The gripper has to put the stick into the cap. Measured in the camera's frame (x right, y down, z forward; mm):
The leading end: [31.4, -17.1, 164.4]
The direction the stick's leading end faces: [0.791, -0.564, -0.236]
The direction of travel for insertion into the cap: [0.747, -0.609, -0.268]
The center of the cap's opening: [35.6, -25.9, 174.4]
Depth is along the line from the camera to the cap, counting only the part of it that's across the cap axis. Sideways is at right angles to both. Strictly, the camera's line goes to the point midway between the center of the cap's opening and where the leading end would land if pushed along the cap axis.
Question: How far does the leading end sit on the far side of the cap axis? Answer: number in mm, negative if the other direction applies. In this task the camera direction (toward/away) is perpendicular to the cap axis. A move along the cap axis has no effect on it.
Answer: -12
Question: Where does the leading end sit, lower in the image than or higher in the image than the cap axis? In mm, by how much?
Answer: lower, 4 mm
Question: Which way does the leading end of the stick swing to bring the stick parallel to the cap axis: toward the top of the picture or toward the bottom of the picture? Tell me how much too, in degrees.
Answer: up, 4°
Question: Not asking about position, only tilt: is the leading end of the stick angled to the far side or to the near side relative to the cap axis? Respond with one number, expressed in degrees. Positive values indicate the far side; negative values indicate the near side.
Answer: +2
